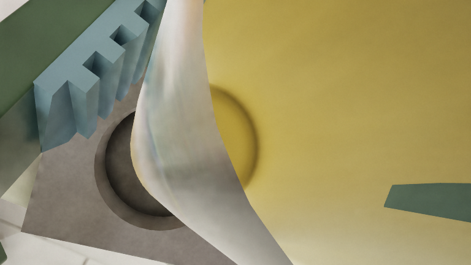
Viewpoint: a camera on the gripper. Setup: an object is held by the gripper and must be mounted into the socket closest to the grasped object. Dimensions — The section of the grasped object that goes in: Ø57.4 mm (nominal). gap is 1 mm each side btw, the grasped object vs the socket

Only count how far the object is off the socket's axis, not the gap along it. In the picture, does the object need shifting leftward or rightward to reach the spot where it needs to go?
It needs shifting leftward.

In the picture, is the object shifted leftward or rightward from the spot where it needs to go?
It's shifted rightward.

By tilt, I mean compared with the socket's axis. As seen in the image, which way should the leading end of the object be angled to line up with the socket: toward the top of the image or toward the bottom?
top

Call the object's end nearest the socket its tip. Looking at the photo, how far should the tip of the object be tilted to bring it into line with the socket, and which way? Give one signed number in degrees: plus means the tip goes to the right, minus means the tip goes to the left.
11.0°

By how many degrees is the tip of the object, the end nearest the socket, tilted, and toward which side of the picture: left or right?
11.0° to the left

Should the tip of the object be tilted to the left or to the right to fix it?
The tip should be tilted to the right.

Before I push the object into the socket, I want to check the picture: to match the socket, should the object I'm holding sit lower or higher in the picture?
lower

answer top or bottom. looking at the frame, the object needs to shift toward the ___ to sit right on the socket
bottom
